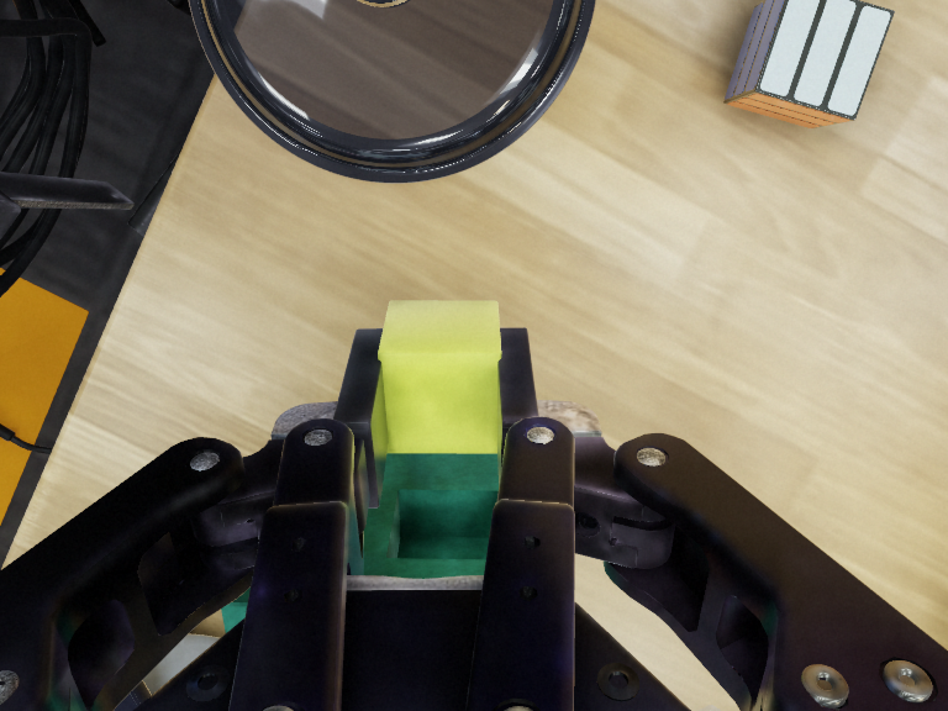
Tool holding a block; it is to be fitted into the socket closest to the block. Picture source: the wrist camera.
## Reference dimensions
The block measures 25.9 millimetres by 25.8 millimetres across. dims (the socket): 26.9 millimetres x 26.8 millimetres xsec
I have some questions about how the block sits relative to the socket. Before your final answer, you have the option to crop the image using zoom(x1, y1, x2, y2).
zoom(190, 220, 610, 640)
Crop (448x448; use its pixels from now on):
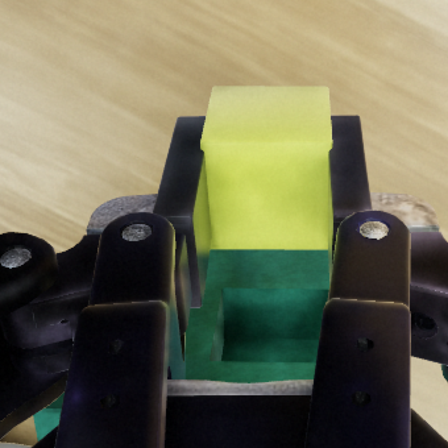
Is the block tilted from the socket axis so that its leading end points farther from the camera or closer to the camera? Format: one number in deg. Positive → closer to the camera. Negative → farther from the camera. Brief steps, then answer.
If it were straight, the block would be seen about 59° from end-on
It's seen about 56° from end-on
Its tail end leans 59 - 56 = 3° closer to the camera, so its leading end points farther from the camera
Answer: -3
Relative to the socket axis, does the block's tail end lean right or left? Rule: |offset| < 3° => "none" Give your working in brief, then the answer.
Leading end at (270, 216)
20 mm back along its center line: (269, 138)
If it were straight, that would be at (269, 135)
The difference has a component of 0.4 px left
At about 4.7 px/mm, that's 0.4 / 4.7 = 0.1 mm
Its tail end leans asin(0.1 / 20) = 0° that way
Answer: none
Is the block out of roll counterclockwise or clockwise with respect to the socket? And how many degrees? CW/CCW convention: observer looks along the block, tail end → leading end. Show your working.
Across its leading end, its midline runs from (212, 216) to (328, 216)
Matched to the socket, that would run from (213, 215) to (328, 216)
So it's rolled about 1° counterclockwise
Answer: Counterclockwise, 1°
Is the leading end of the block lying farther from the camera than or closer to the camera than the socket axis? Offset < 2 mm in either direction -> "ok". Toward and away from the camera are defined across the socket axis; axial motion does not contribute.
Farther
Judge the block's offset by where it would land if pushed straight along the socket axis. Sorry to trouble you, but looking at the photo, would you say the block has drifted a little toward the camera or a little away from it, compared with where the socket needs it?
away
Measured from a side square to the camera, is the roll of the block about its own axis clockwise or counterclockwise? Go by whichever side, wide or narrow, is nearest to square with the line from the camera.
Clockwise
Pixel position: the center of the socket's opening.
(273, 323)
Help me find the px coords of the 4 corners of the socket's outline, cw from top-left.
(222, 287), (330, 289), (332, 363), (209, 361)
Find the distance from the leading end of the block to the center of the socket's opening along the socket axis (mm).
26.0 mm
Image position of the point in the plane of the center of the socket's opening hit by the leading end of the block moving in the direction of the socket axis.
(272, 309)
